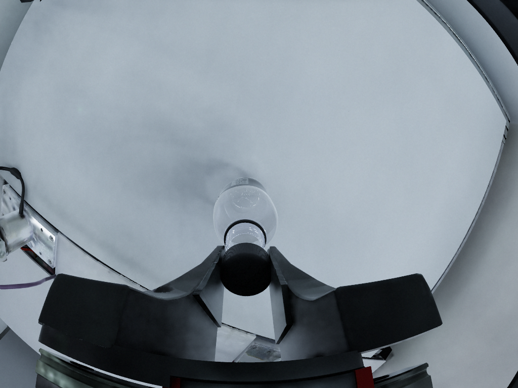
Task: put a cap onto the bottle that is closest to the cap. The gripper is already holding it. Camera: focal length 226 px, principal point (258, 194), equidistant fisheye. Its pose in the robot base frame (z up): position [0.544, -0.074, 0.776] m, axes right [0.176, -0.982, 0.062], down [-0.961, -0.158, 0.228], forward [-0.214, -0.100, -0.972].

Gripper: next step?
Shift the cap 3.2 mm nearer to the camera. Then slide it straight on.

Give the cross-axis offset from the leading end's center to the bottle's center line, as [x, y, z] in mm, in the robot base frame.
[3.1, 0.9, 0.0]

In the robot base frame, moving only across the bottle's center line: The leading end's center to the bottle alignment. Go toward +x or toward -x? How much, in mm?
3.1 mm +x

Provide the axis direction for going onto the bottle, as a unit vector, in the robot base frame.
[0.00, 0.00, -1.00]

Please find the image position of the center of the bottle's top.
(245, 249)

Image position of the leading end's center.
(246, 264)

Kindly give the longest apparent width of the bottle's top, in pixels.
37

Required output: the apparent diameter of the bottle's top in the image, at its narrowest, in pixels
33

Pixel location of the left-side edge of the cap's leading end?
(221, 264)

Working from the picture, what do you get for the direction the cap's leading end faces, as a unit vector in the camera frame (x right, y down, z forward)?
[-0.04, -0.23, 0.97]

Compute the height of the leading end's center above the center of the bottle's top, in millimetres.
14.4

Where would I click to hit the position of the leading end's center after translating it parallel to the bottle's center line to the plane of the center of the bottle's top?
(246, 253)
